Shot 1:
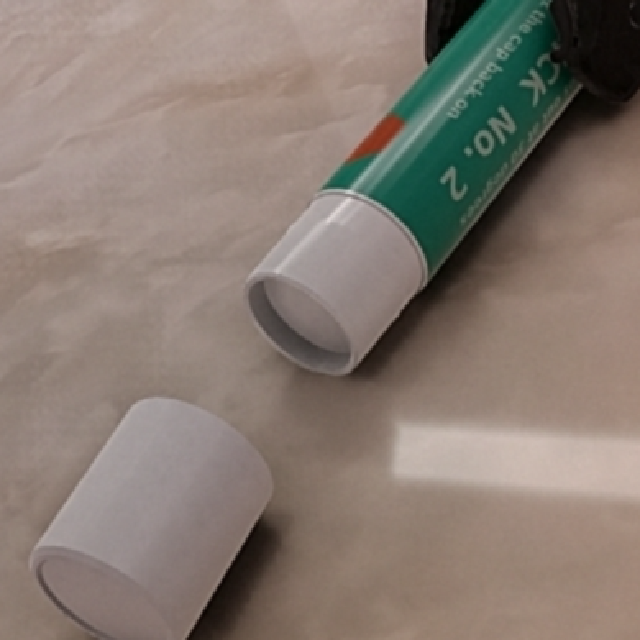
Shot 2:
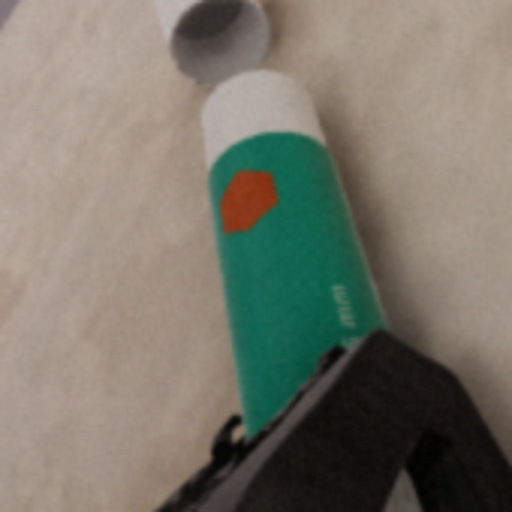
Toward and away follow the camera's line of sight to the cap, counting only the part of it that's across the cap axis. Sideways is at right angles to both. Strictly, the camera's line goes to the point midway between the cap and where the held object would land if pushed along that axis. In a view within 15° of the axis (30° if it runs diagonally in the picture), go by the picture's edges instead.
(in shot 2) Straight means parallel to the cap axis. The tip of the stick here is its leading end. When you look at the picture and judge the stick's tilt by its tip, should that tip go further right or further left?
The tip should go further left.
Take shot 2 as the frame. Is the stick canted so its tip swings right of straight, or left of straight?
Right
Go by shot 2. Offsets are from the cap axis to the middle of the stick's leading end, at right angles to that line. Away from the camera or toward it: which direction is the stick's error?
Away from the camera.
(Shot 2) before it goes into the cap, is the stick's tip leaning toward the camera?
yes
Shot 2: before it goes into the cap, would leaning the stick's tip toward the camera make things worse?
yes
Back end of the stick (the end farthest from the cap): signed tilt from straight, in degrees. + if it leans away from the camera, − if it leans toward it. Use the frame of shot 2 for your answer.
5°
